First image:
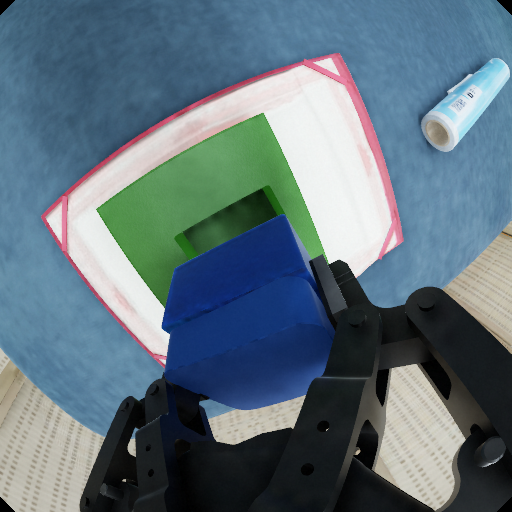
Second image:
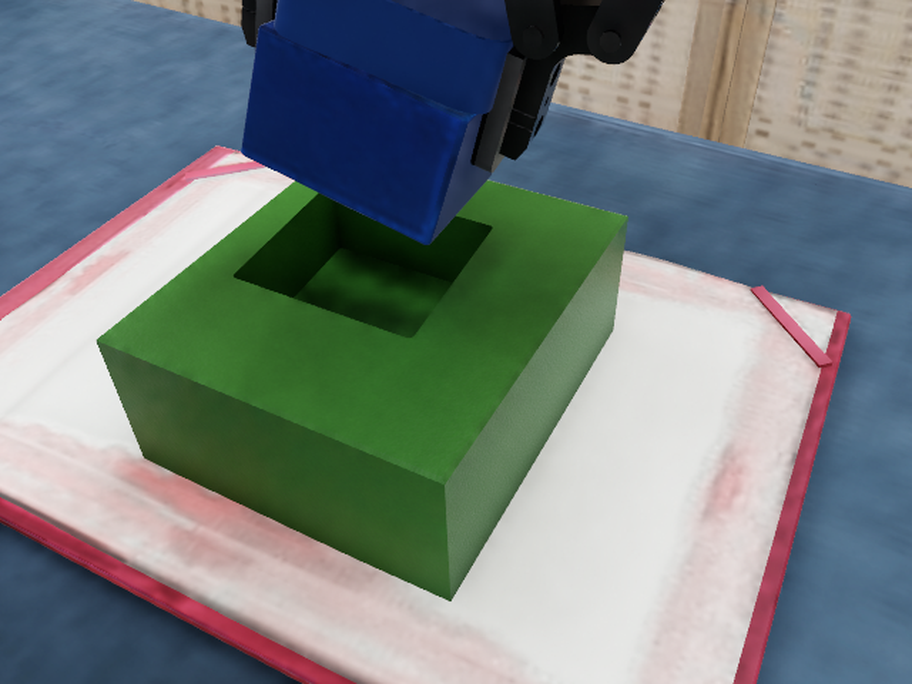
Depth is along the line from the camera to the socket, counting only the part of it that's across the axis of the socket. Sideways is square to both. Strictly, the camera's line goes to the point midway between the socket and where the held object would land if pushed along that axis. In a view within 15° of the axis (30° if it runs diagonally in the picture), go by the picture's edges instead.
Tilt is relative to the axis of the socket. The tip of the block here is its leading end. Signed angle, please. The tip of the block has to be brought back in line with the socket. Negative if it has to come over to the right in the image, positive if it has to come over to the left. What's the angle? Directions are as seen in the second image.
-18°

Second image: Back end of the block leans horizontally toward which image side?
Right

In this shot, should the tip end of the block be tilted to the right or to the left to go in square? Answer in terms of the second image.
It should be tilted to the right.

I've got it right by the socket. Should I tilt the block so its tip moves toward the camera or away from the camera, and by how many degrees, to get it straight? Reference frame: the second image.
Tip away from the camera, 2°

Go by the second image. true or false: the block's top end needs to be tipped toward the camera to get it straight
true

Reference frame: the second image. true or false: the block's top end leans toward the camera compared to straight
false

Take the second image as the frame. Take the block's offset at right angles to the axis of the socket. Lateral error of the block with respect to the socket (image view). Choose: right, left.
Right

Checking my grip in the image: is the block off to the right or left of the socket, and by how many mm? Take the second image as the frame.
Right, 5 mm

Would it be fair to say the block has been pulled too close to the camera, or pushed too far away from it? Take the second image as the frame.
pushed

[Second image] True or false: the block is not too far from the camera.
False

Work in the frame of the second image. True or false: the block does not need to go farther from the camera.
True

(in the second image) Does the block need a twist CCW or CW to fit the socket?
It needs a 3° twist CW.

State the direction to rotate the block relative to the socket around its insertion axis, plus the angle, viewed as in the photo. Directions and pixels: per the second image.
clockwise, 3°
